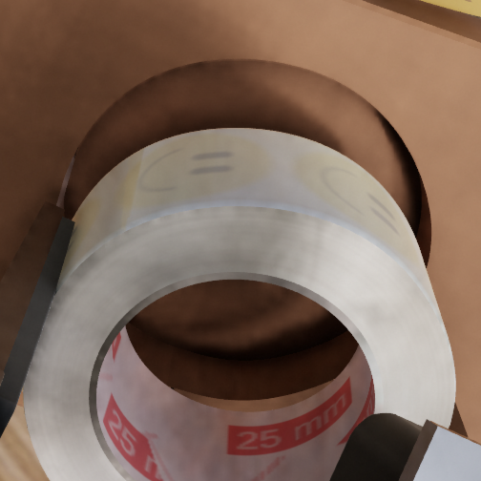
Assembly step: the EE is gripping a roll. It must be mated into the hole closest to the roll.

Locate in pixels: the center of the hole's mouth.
[238, 240]
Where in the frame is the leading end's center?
[235, 301]
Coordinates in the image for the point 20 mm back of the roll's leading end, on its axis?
[232, 365]
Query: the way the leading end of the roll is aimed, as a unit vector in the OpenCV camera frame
[0.04, -0.43, 0.90]
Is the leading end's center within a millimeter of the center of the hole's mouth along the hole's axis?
No
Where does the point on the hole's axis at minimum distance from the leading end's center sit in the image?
[235, 275]
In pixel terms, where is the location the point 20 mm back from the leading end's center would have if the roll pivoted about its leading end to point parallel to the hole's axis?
[231, 362]
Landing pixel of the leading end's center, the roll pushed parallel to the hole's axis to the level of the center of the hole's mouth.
[238, 265]
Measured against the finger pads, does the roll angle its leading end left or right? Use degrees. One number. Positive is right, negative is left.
0
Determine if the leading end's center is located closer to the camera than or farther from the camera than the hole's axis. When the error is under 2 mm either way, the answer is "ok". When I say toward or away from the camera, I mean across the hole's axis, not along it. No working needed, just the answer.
Farther
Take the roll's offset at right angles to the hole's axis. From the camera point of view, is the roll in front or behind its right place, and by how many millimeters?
Behind, 5.2 mm
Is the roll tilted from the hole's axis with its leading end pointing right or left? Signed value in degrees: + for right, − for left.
-1
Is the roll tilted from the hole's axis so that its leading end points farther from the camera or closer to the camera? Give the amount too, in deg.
2 deg closer
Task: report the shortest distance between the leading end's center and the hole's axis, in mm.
5.2
